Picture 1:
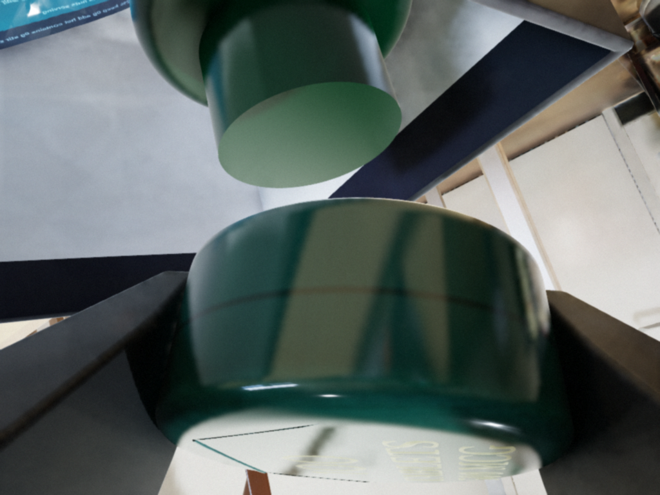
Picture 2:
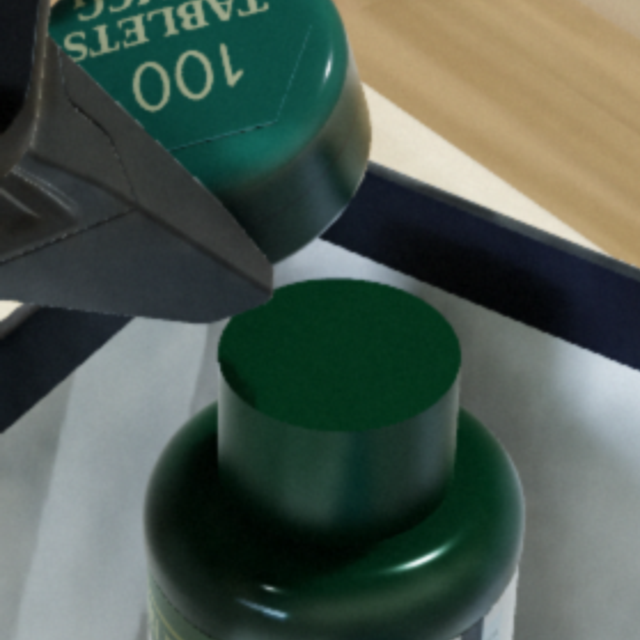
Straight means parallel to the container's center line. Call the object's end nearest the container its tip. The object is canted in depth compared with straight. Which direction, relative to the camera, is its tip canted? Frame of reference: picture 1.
Away from the camera

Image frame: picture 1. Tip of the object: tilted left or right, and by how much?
Right by 15°

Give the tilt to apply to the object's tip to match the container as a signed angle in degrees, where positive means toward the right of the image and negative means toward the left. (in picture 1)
-15°

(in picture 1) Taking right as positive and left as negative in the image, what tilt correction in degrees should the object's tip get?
-15°

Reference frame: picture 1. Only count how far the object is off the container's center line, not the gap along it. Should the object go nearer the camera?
No

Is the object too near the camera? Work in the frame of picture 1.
Yes

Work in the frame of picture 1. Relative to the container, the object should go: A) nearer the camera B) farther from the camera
B
